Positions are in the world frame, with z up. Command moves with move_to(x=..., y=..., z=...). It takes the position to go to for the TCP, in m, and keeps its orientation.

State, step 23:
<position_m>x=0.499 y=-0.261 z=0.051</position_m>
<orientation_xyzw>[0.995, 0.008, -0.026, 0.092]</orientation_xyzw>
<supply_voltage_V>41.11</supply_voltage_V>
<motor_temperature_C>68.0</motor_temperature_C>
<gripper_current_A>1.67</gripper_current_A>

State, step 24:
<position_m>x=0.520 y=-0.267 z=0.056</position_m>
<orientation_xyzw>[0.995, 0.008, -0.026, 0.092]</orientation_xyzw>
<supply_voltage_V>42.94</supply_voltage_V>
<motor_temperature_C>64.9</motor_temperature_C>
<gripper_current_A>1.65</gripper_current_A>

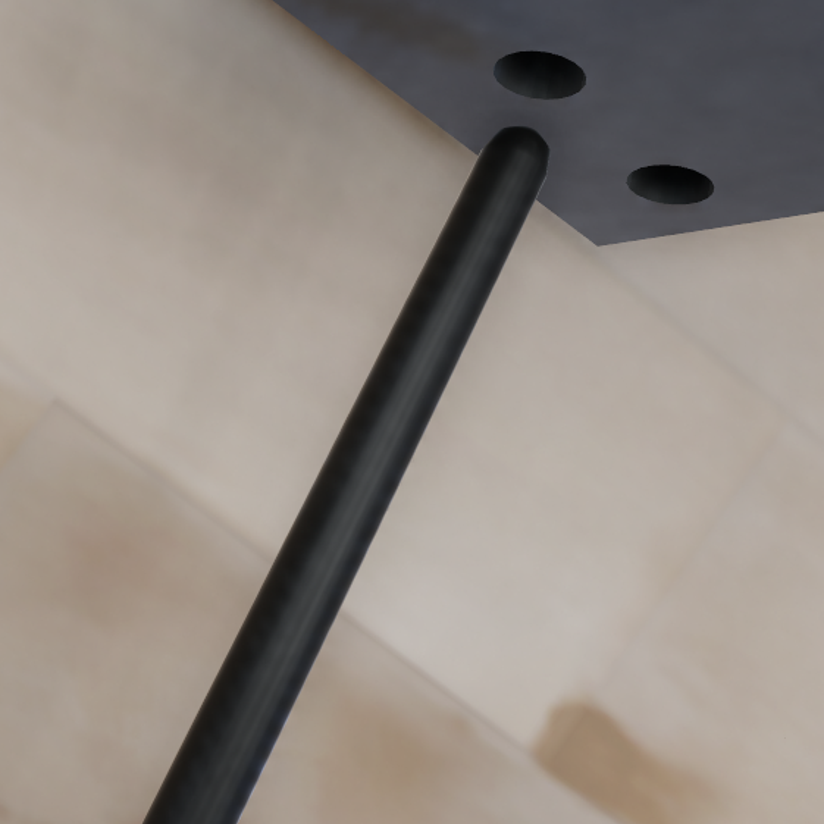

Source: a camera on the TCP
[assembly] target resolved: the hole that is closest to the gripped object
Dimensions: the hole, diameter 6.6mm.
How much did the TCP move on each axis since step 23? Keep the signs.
x=0.021 y=-0.006 z=0.005

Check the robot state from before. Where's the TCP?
x=0.520 y=-0.267 z=0.056
